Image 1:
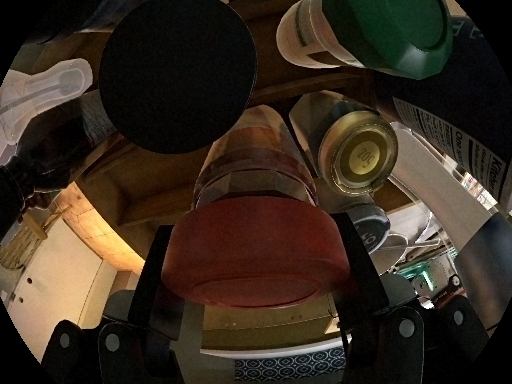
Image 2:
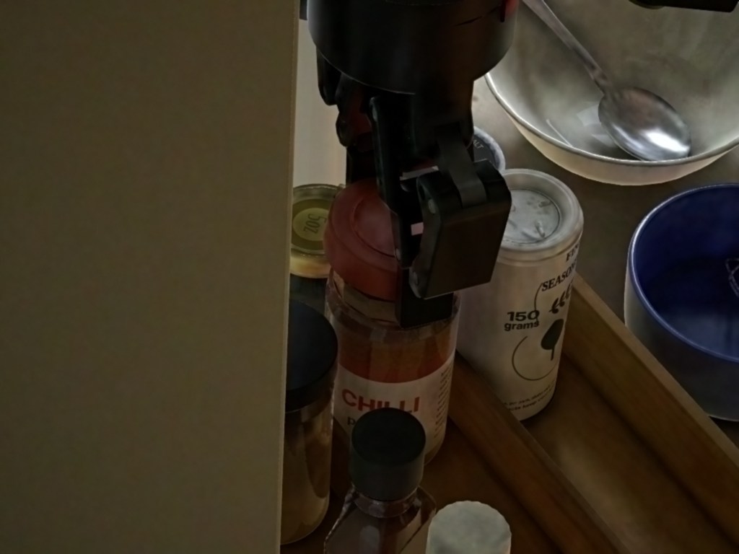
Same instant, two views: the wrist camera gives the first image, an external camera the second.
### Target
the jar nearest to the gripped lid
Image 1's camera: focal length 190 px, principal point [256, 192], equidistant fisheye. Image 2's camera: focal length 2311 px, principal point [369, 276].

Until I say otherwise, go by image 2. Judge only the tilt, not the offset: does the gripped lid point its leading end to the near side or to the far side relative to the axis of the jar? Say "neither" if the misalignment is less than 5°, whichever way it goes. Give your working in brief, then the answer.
If it were straight, the gripped lid would be seen about 43° from end-on
It's seen about 46° from end-on
Its back end leans 46 - 43 = 3° to the far side, so its leading end points to the near side
=> neither
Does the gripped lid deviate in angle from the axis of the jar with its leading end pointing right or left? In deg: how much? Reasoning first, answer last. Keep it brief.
Leading end at [392, 250]
10 mm back along its center line: [397, 232]
If it were straight, that would be at [393, 232]
The difference has a component of 3.4 px right
At about 2.58 px/mm, that's 3.4 / 2.58 = 1.3 mm
Its back end leans asin(1.3 / 10) = 7° that way, so its leading end points left
=> 7° left
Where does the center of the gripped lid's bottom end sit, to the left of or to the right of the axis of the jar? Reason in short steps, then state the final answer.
Leading end at [392, 250], jar at [396, 257]
Gap along the axis ≈ 5.0 mm
Pushed straight on, it lands at [391, 258]
Its miss has a component of 4.9 px left
Scale that way ≈ 2.55 px/mm
Offset = 4.9 / 2.55 = 1.9 mm
=> left
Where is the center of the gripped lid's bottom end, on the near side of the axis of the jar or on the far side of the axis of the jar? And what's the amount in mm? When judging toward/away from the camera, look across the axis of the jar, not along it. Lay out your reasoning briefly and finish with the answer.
Image 2: leading end at [392, 250], jar at [396, 257]
Image 1: leading end at [255, 252], jar at [256, 244]
Let g be the gap along the axis, d the offset away from image 2's camera, and s the offset to the right in image 2
s ≈ -1.9 mm
In image 2 it looks 2.5 mm out along the axis: 0.68 g + 0.74 d = 2.5
In image 1 it looks -0.4 mm across the axis (right is positive): 0.93 d - 0.36 s = -0.4
Solving: g = 4.9 mm, d = -1.2 mm
=> 1.2 mm to the near side
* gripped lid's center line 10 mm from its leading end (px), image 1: [256, 281]
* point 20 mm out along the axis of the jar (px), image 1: [258, 297]
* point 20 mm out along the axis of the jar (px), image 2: [399, 222]
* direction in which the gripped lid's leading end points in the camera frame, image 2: [-0.18, 0.69, 0.70]
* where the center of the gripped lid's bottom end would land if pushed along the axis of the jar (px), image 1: [255, 240]
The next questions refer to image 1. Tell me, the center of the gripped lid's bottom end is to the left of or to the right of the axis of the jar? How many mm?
0.4 mm left
